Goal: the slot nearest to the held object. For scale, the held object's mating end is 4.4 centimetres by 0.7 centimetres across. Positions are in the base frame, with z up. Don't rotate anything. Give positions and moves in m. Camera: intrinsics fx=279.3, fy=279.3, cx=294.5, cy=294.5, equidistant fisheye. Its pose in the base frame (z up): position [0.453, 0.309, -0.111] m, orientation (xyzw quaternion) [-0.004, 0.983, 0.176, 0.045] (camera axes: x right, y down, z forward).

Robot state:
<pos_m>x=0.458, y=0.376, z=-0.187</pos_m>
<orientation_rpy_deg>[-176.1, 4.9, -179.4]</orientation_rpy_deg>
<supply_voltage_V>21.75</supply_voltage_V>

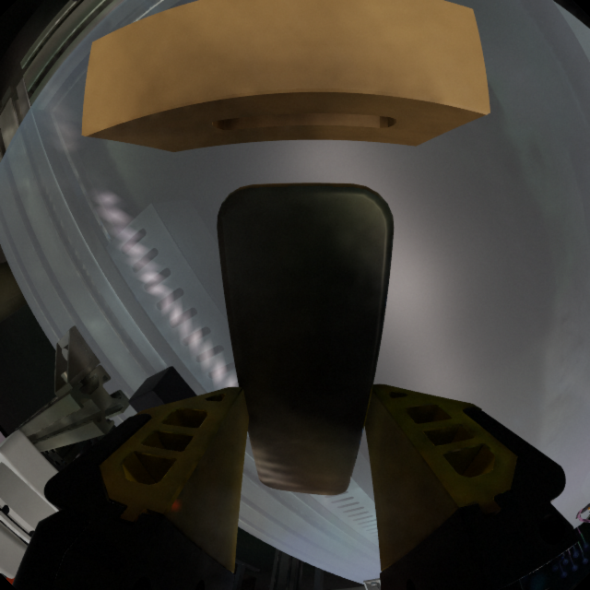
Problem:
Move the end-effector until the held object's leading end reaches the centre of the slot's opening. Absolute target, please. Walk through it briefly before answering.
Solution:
Now at x=0.458, y=0.376, z=-0.187
Move by x=0.000, y=-0.018, z=-0.009
x: 0.458 + 0.000 = 0.458
y: 0.376 - 0.018 = 0.358
z: -0.187 - 0.009 = -0.196
=> x=0.458, y=0.358, z=-0.196
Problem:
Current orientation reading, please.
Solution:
[-176.1, 4.9, -179.4]
